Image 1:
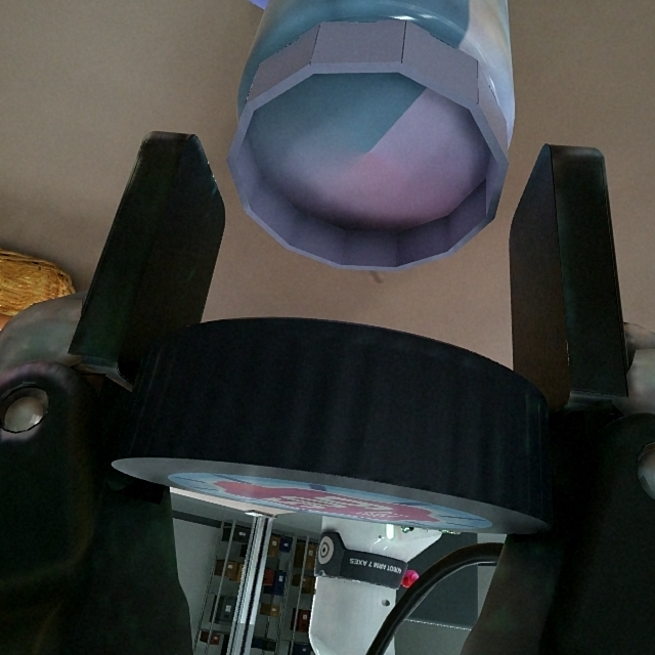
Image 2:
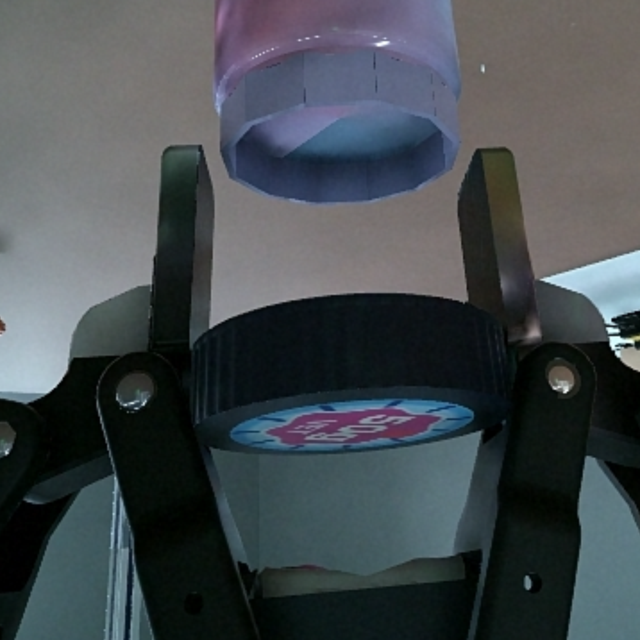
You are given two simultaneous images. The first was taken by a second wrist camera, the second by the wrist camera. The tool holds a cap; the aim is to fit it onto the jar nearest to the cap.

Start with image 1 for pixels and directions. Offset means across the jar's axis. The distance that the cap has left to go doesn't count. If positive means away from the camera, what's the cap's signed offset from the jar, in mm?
+2.8 mm
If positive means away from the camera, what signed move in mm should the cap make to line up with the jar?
-2.8 mm
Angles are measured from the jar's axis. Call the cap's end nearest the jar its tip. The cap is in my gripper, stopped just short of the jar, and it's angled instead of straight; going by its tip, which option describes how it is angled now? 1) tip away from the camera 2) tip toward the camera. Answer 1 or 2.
2
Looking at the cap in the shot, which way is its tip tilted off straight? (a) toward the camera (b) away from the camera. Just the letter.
a
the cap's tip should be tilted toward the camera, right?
no
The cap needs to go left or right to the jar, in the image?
Left
